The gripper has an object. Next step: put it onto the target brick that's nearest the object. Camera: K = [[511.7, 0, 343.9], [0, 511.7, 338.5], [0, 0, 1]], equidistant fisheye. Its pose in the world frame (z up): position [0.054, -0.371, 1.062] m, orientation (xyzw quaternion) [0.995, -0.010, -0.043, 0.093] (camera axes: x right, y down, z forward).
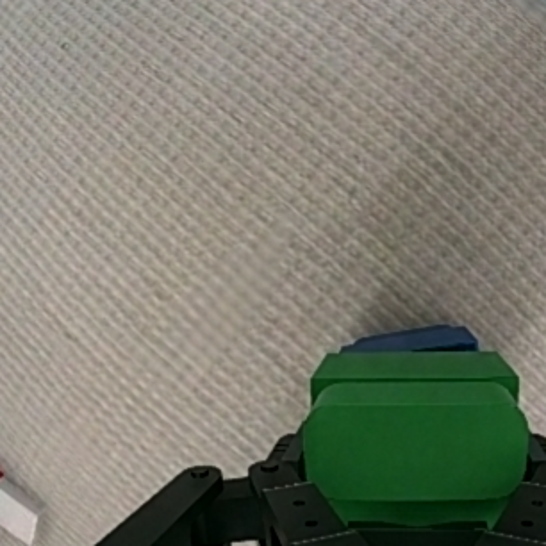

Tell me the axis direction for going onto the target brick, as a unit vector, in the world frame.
[0.00, 0.00, -1.00]
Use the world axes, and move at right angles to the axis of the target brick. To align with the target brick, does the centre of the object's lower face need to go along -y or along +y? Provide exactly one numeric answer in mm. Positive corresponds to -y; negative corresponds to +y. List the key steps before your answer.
Move right ≈ 2.5 mm, along [0.99, 0.14, 0.00]
Move to the far side ≈ 6.4 mm, along [0.14, -0.99, 0.00]
y: 2.5 × 0.14 + 6.4 × -0.99 = -6.0 mm
Answer: 6.0
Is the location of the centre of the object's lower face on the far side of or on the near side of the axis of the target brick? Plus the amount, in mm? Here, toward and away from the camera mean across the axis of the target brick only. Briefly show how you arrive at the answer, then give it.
Leading end at (412, 432), target brick at (416, 419)
Gap along the axis ≈ 31.9 mm
Pushed straight on, it lands at (408, 406)
Its miss has a component of 13.8 px to the near side
Scale that way ≈ 2.14 px/mm
Offset = 13.8 / 2.14 = 6.4 mm
Answer: near side, 6.4 mm
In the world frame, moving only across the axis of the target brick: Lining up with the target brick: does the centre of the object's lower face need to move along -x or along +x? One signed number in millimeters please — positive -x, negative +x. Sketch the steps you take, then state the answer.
Move right ≈ 2.5 mm, along [0.99, 0.14, 0.00]
Move to the far side ≈ 6.4 mm, along [0.14, -0.99, 0.00]
x: 2.5 × 0.99 + 6.4 × 0.14 = 3.4 mm
Answer: -3.4
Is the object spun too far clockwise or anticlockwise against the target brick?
clockwise
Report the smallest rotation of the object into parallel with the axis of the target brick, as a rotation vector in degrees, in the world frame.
[0, 1, 0]
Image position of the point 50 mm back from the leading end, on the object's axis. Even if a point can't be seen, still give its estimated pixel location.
(414, 494)
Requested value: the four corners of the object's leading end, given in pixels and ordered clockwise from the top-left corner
(326, 352), (497, 350), (488, 503), (333, 503)
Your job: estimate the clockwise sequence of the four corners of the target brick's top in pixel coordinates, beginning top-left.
(333, 362), (477, 338), (492, 470), (358, 491)
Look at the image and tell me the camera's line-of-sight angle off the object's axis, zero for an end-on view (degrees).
21 deg
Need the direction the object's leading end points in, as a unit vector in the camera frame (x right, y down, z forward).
[0.11, -0.19, 0.98]
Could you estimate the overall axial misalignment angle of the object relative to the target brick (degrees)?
1 deg
